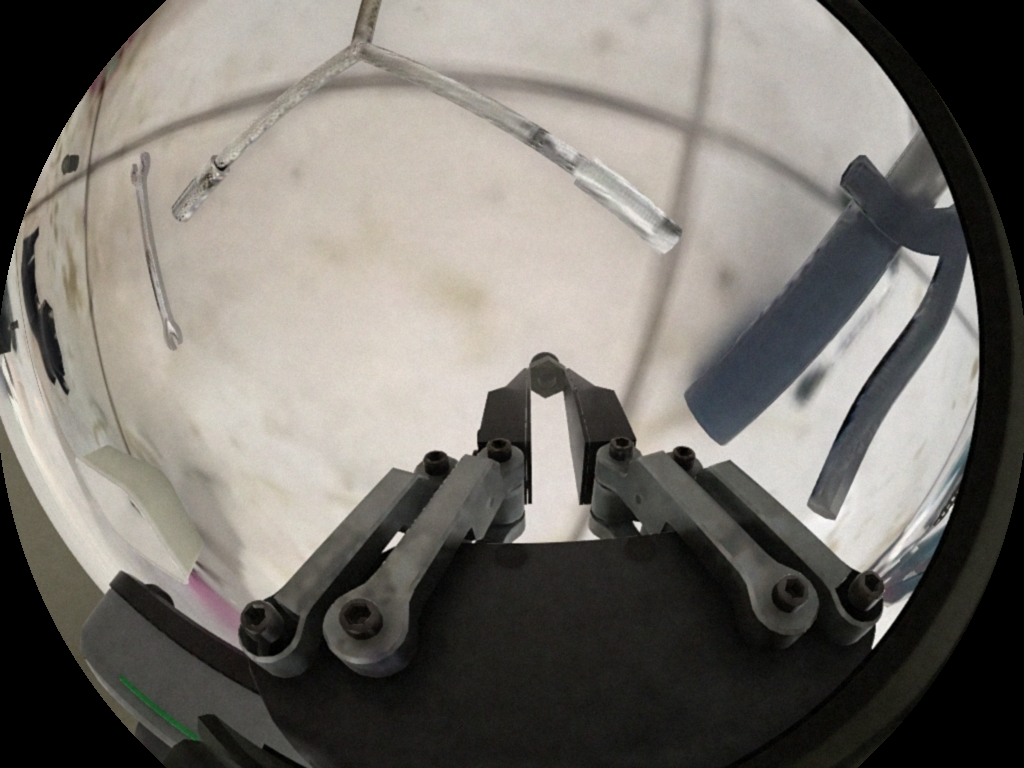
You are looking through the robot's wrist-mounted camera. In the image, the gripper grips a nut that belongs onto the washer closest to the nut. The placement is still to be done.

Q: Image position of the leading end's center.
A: (546, 373)
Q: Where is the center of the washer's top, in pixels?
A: (545, 368)
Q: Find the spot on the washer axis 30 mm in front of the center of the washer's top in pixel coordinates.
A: (548, 400)
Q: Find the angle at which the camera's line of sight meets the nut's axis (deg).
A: 23.9
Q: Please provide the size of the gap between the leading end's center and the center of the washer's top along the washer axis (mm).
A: 10
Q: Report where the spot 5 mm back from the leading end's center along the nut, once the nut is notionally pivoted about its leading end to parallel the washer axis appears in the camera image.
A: (546, 378)
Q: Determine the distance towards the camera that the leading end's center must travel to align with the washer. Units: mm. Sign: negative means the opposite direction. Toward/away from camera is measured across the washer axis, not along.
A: -2
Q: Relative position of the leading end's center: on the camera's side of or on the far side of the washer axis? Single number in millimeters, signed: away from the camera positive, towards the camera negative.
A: -2
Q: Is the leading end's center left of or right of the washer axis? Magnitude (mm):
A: 0 mm
